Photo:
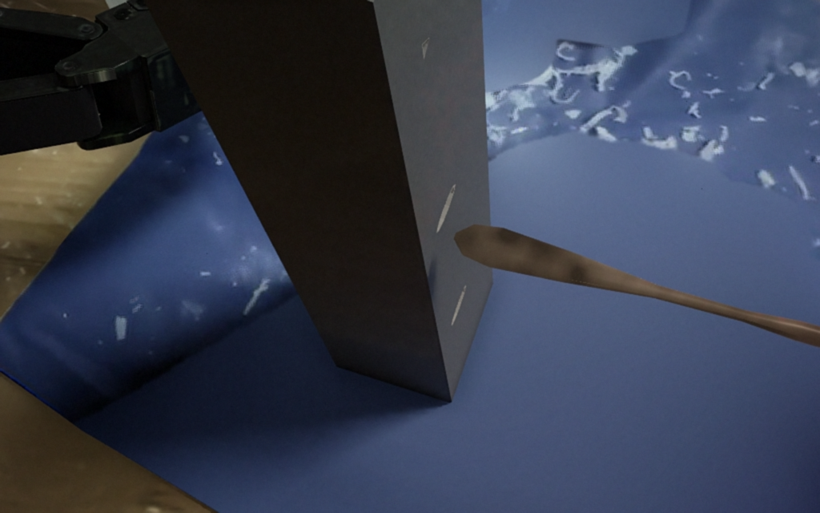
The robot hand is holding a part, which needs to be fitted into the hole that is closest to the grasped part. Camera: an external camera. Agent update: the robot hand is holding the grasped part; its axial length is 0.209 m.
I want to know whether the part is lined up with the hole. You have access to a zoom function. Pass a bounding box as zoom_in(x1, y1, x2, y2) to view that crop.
zoom_in(340, 70, 610, 340)
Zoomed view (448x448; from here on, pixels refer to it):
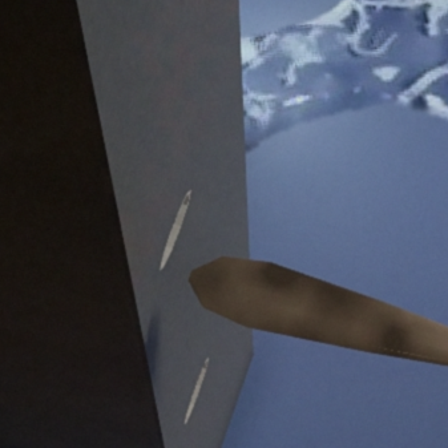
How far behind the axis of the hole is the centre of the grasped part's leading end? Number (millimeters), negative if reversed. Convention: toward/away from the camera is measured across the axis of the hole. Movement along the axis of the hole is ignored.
-5.9
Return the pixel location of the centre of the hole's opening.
(175, 229)
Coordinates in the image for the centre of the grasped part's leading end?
(190, 275)
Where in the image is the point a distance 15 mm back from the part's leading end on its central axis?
(304, 306)
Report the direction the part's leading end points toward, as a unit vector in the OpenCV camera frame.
[-0.93, -0.26, 0.25]
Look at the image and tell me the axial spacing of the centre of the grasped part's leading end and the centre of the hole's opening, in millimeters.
4.6
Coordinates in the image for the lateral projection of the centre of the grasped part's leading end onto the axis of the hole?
(209, 238)
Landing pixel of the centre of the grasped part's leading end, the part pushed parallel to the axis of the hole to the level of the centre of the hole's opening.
(155, 266)
